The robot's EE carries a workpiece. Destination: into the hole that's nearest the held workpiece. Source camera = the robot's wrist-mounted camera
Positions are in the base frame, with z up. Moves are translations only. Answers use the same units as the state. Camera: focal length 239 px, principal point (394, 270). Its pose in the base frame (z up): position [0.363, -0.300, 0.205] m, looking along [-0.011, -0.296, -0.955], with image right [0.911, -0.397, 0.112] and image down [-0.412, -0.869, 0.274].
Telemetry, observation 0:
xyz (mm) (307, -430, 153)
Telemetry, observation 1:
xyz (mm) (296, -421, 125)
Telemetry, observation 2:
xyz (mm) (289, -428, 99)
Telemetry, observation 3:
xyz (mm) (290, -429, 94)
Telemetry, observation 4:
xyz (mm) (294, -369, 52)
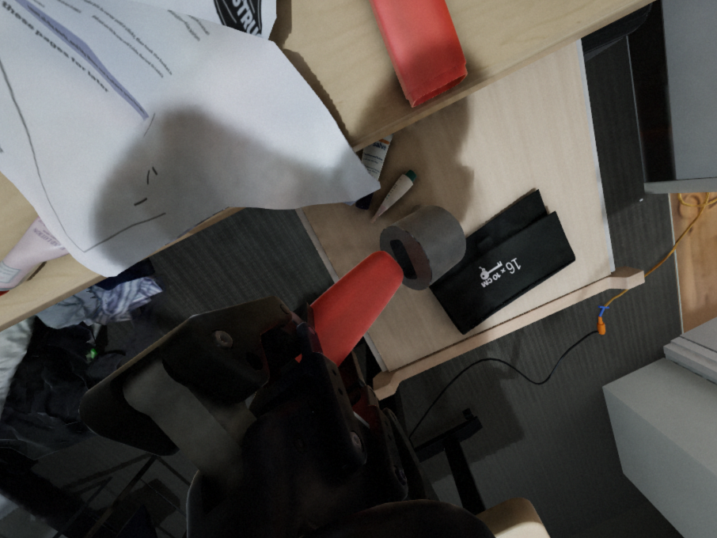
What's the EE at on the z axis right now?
52
